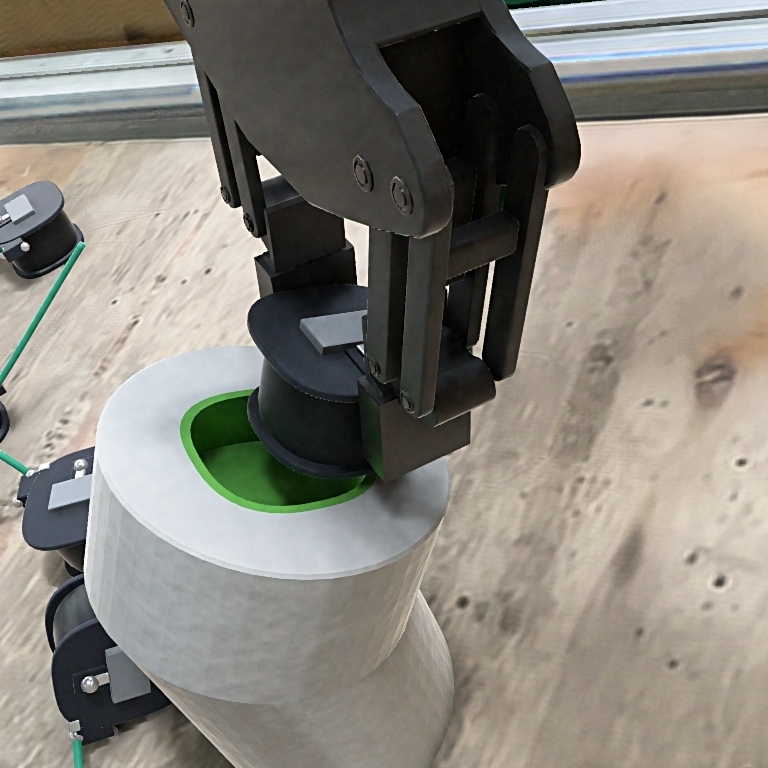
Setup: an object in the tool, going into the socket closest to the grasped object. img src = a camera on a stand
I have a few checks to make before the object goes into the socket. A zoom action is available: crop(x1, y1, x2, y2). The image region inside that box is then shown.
crop(50, 40, 520, 510)
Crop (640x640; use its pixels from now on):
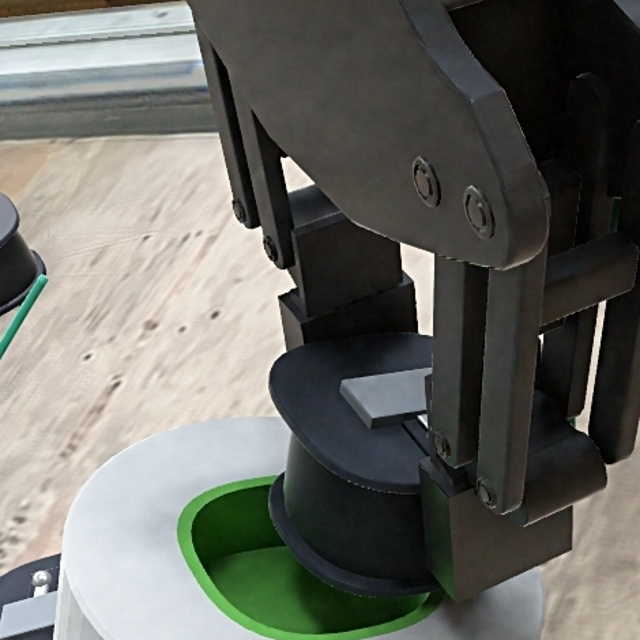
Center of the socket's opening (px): [312, 552]
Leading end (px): [381, 524]
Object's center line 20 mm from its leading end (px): [405, 411]
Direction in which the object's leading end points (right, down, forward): [-0.19, 0.80, 0.57]
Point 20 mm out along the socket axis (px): [337, 439]
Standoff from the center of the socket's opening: 3.1 mm
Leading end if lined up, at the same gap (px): [316, 535]
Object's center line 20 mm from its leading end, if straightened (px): [409, 411]
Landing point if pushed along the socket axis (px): [377, 541]
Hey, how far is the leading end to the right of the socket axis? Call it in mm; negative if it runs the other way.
8.7
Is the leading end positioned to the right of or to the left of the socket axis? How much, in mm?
Right, 8.7 mm
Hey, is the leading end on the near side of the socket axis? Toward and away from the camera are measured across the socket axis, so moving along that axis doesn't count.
No
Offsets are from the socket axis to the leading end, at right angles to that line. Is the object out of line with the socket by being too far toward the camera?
No
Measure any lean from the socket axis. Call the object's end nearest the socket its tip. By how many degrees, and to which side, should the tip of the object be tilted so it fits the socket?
2° to the left
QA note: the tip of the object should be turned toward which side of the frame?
Left
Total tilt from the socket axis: 2°
